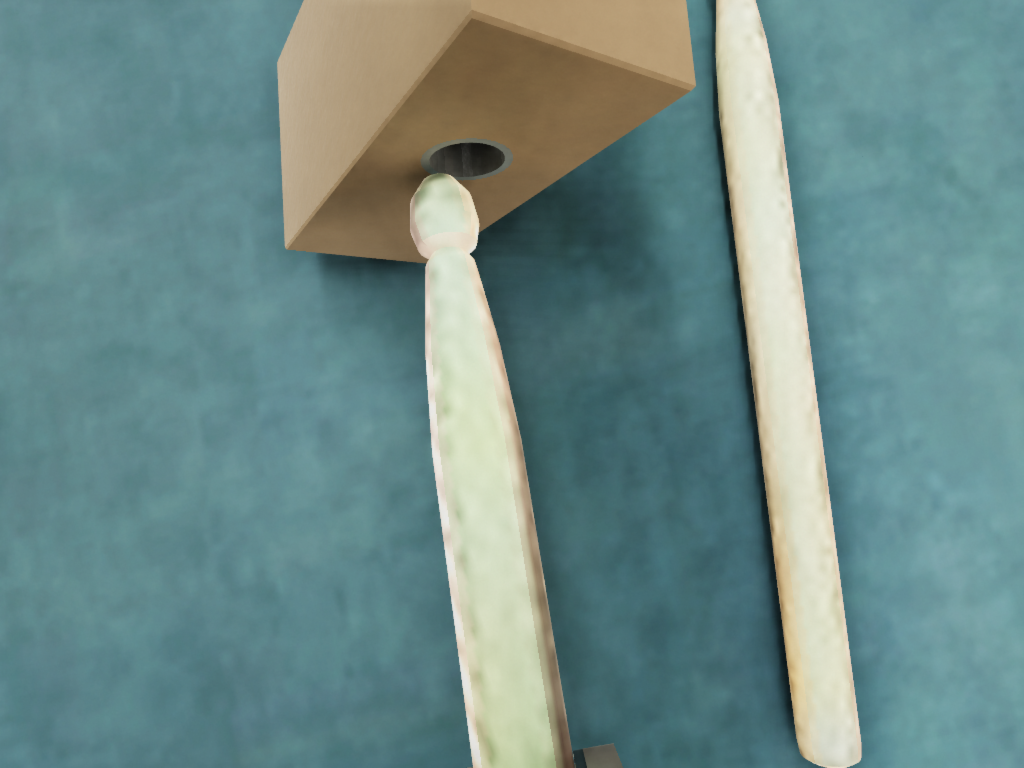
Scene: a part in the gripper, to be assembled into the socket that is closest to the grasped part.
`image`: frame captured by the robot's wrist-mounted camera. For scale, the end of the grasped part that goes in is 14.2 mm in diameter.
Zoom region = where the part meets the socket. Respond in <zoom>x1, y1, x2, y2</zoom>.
<zoom>280, 50, 670, 440</zoom>
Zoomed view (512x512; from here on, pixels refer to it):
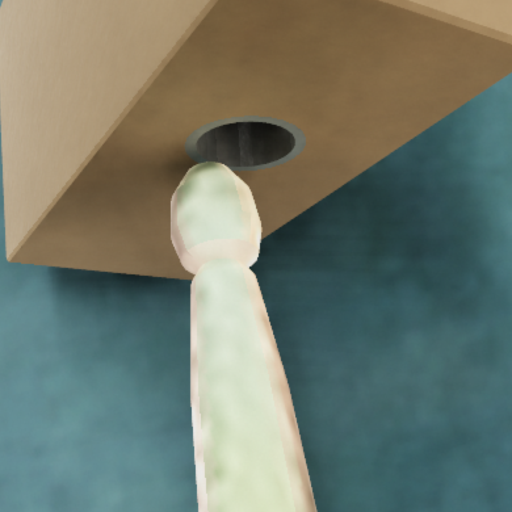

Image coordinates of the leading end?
(206, 165)

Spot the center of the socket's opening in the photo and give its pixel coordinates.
(245, 145)

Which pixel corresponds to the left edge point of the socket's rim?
(195, 147)

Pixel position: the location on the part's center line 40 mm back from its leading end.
(242, 407)

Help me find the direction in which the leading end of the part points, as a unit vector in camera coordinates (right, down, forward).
[-0.16, -0.95, 0.27]

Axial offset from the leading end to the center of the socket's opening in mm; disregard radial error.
1.4 mm

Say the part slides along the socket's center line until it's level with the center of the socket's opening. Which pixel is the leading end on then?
(206, 157)

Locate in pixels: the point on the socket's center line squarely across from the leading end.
(246, 154)

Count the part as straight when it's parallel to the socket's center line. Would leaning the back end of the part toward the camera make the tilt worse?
Yes

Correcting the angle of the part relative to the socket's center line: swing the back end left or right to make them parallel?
left

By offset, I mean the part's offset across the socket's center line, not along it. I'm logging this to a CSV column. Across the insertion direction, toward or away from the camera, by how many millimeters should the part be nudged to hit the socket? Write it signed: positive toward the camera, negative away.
3.4

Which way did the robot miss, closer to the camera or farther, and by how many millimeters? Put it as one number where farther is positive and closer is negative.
+3.4 mm
